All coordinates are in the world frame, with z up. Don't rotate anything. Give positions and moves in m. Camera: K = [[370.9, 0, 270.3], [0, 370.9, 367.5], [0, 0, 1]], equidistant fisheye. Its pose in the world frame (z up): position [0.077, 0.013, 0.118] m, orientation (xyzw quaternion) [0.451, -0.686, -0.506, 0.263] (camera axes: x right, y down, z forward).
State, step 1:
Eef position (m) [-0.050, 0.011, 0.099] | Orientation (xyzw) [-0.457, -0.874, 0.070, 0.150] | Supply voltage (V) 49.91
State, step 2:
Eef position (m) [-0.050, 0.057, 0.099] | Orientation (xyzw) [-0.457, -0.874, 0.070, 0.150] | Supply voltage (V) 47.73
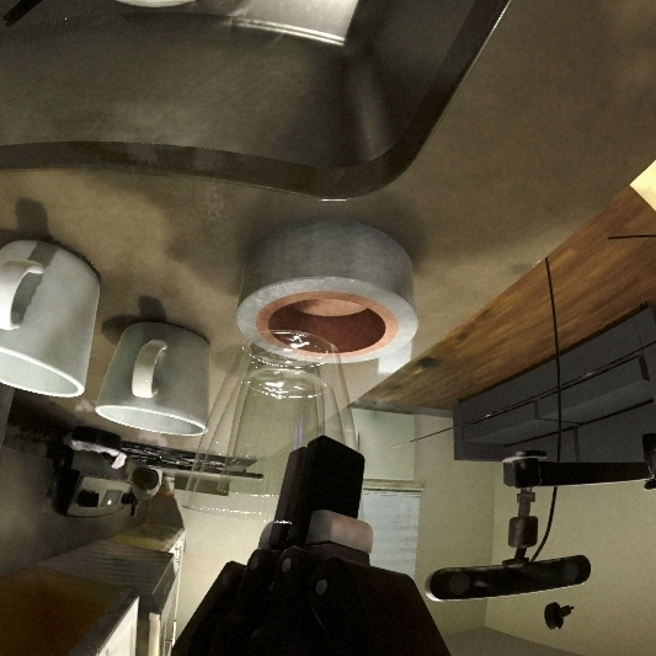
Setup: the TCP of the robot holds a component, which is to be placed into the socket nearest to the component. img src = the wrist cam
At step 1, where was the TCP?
[-0.050, 0.011, 0.099]
